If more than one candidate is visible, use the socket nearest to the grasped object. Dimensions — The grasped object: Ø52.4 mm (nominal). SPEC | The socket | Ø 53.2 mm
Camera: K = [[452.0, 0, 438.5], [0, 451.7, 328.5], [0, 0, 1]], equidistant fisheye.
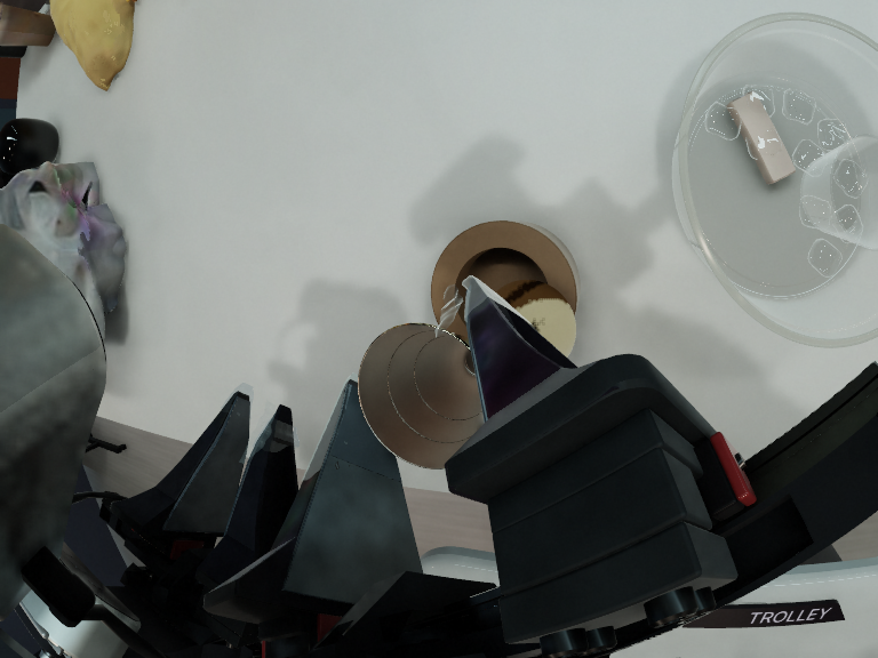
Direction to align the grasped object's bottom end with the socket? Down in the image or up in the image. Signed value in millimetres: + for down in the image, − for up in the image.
-15.6
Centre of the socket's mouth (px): (501, 296)
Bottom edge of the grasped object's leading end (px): (524, 375)
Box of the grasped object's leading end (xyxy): [481, 279, 576, 375]

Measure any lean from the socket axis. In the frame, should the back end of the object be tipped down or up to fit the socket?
down

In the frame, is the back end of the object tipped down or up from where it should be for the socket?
up
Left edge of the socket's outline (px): (454, 293)
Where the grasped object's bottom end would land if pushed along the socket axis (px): (528, 327)
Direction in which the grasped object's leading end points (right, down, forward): [0.42, -0.16, 0.89]
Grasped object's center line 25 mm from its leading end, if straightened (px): (519, 340)
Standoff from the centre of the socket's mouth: 2.9 mm
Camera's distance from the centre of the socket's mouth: 24.5 cm
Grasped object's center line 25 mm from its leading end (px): (515, 336)
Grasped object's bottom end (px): (527, 328)
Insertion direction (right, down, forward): [0.35, -0.23, 0.91]

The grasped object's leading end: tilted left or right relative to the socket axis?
Right

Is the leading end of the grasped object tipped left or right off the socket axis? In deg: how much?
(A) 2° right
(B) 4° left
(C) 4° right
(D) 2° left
C
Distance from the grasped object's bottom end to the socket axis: 22.3 mm
